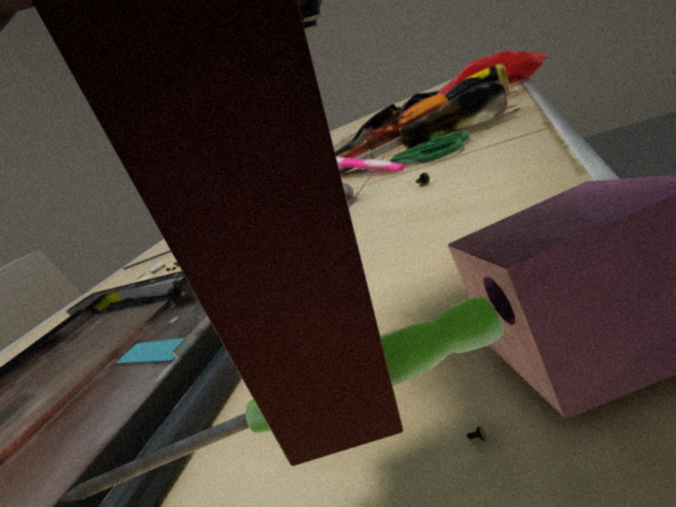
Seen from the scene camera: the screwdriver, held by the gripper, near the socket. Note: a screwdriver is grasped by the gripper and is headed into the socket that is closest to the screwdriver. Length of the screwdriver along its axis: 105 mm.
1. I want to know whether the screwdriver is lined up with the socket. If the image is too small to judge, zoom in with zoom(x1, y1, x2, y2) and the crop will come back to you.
zoom(330, 200, 630, 500)
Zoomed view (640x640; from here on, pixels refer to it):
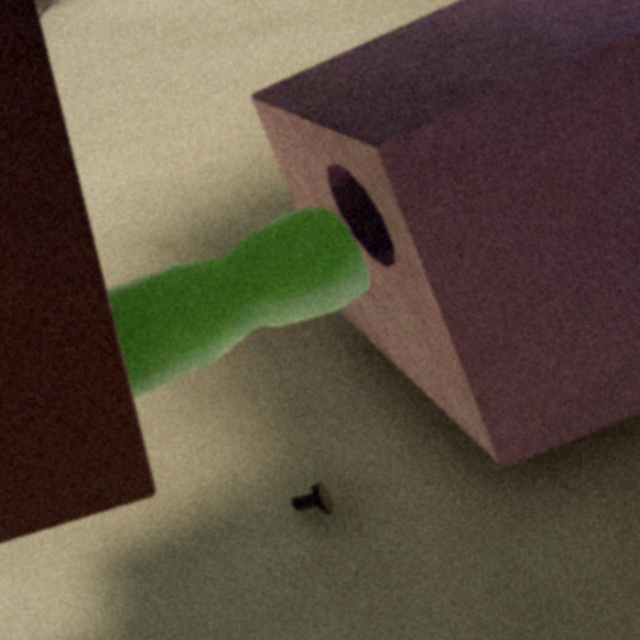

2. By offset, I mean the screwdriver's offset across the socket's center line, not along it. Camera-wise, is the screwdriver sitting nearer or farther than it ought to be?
nearer

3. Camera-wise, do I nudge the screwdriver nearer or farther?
farther

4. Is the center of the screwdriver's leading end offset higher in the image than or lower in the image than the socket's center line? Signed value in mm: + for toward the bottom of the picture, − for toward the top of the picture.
+2.4

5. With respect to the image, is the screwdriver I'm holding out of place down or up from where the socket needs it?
down
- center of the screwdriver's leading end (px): (346, 245)
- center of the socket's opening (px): (359, 214)
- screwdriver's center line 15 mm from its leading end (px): (204, 306)
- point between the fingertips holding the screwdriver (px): (16, 418)
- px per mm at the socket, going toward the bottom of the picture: 9.4
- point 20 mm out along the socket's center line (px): (195, 285)
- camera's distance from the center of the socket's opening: 8.9 cm
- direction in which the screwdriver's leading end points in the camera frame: [0.91, -0.41, -0.06]
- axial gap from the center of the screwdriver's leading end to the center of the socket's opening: 5.8 mm
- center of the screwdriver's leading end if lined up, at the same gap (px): (311, 235)
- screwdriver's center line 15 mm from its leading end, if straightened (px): (204, 307)
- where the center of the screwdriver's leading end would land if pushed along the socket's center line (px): (401, 221)
